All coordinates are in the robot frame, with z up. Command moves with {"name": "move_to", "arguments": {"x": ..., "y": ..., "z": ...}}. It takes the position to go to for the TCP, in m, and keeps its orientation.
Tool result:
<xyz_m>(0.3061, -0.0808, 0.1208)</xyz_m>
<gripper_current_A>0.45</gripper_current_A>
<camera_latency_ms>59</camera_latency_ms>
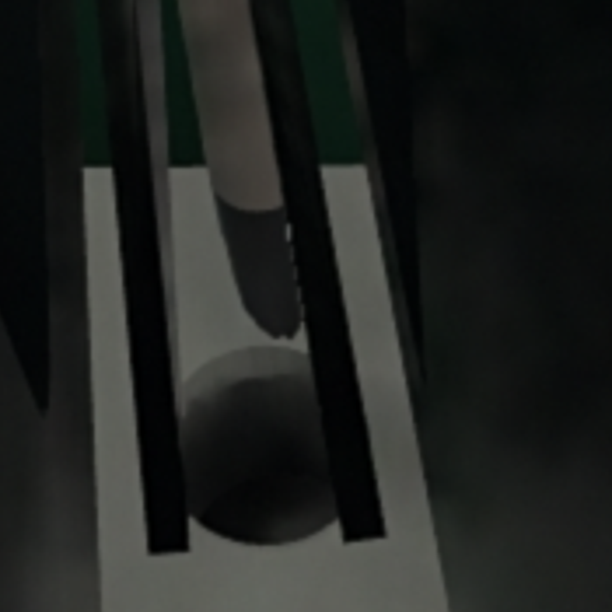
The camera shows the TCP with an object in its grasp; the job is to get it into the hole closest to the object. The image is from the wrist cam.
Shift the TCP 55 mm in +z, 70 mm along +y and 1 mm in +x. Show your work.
Now at (0.3061, -0.0808, 0.1208)
Move by (0.0010, 0.0700, 0.0550)
x: 0.3061 + 0.0010 = 0.3071
y: -0.0808 + 0.0700 = -0.0108
z: 0.1208 + 0.0550 = 0.1758
=> {"name": "move_to", "arguments": {"x": 0.3071, "y": -0.0108, "z": 0.1758}}
